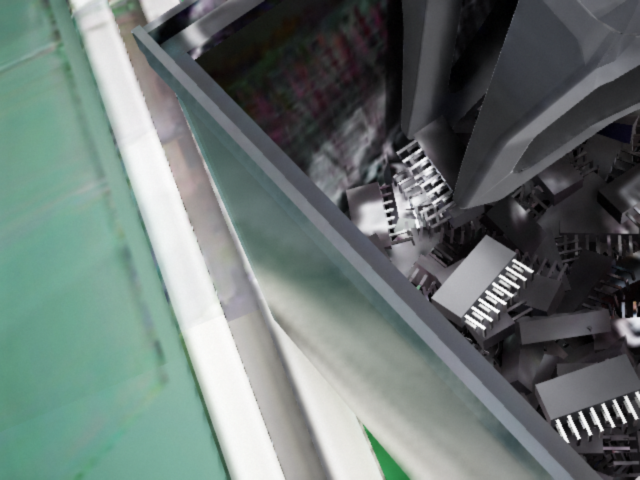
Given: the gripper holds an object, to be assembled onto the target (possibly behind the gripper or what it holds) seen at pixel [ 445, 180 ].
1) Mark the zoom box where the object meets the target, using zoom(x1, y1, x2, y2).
zoom(380, 110, 550, 280)
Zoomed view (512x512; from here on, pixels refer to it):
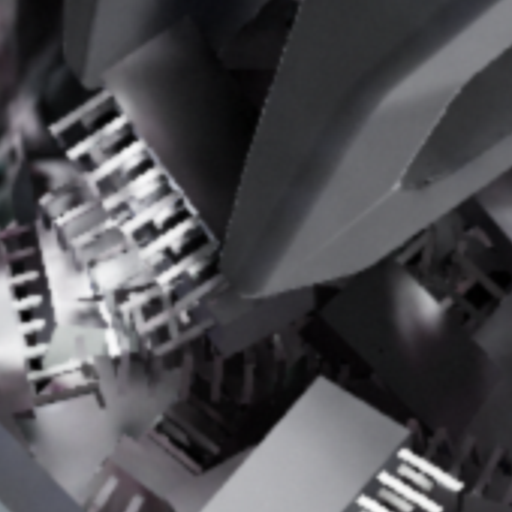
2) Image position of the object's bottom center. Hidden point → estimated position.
(192, 182)
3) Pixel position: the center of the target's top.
(198, 211)
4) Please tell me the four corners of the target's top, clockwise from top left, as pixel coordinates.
(85, 151), (175, 101), (314, 274), (221, 327)
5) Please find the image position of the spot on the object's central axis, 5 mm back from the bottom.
(186, 164)
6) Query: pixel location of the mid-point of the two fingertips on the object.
(208, 170)
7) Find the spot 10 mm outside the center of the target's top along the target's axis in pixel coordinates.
(190, 139)
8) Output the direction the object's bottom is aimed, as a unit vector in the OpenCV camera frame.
[0.21, 0.22, 0.95]
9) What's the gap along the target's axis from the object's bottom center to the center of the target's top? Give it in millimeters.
4 mm
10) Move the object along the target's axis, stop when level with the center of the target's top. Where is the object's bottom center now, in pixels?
(195, 211)
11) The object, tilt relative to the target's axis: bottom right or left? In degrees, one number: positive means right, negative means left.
+4
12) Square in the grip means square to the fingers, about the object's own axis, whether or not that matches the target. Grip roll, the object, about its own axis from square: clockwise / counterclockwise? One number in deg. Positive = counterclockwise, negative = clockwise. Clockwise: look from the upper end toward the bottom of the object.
-1
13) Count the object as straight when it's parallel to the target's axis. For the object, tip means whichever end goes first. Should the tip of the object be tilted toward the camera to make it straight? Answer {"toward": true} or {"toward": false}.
{"toward": true}
